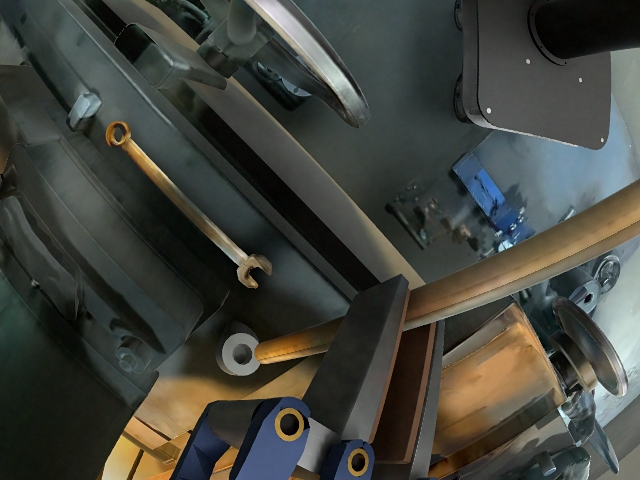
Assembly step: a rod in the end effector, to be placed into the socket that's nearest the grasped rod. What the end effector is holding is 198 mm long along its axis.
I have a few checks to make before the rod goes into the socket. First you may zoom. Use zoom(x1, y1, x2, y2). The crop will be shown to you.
zoom(190, 290, 300, 400)
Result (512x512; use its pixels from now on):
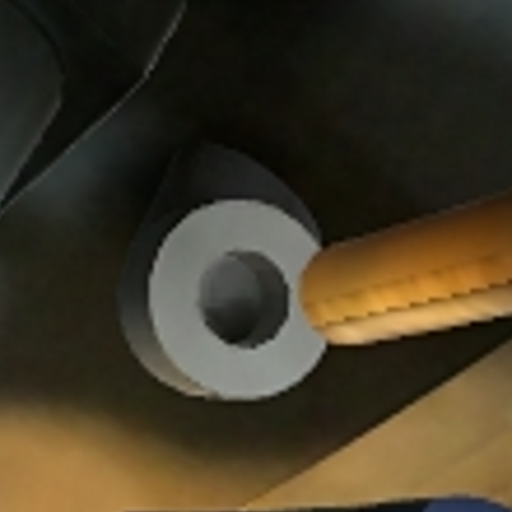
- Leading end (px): [344, 295]
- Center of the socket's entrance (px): [244, 298]
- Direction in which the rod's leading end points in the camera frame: [-0.62, 0.41, 0.67]

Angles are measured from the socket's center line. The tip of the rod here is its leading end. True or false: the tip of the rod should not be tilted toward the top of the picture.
False

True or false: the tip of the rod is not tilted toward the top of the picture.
True

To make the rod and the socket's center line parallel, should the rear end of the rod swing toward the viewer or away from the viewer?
Toward
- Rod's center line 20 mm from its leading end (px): [428, 273]
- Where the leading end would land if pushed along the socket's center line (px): [244, 302]
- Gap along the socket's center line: 33.2 mm
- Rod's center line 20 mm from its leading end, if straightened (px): [420, 288]
